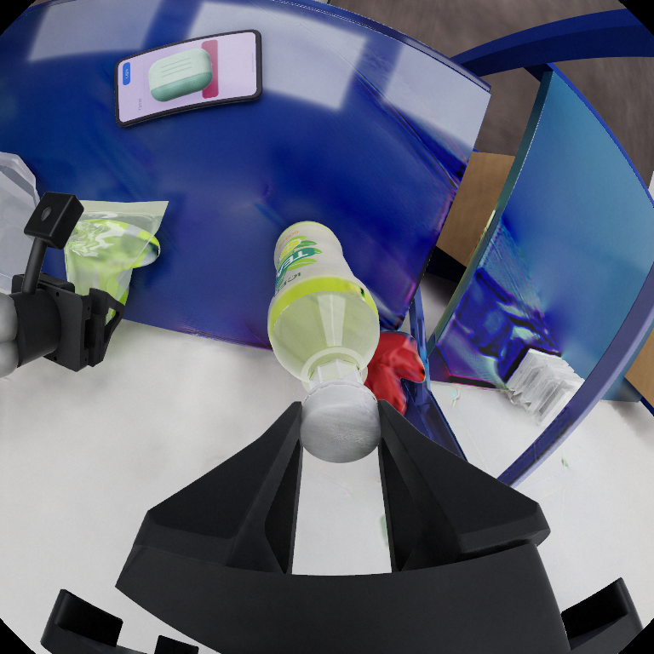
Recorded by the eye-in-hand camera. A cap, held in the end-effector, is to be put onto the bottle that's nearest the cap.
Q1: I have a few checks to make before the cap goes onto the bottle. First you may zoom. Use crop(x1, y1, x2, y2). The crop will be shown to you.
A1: crop(250, 310, 400, 460)
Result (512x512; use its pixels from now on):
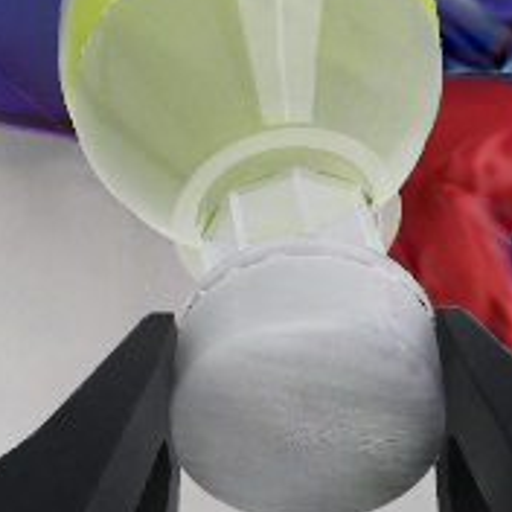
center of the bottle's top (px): (305, 297)
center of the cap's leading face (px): (307, 344)
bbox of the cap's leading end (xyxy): [177, 235, 436, 437]
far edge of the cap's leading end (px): (326, 436)
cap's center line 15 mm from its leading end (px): (307, 430)
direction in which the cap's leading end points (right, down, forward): [0.03, -0.38, 0.92]
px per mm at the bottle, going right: 7.8
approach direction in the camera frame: [-0.14, -0.53, 0.84]
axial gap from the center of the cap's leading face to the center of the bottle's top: 0.0110 m
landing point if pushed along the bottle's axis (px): (292, 280)
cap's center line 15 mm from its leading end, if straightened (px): (330, 444)

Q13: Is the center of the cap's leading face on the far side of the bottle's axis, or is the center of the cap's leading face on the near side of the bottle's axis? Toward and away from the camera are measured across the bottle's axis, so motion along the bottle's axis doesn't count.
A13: near side

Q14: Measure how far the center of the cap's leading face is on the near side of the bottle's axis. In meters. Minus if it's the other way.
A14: 0.0036

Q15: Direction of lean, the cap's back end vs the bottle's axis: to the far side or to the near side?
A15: near side

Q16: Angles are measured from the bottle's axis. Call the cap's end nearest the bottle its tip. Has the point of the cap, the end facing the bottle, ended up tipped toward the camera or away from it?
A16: Away from it

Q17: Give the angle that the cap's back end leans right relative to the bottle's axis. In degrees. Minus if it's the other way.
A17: -8

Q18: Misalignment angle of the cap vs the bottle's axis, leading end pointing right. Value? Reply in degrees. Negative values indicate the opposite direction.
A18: 8

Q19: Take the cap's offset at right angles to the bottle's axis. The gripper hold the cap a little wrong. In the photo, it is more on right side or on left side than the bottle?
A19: Left side

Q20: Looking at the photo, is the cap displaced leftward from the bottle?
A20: Yes
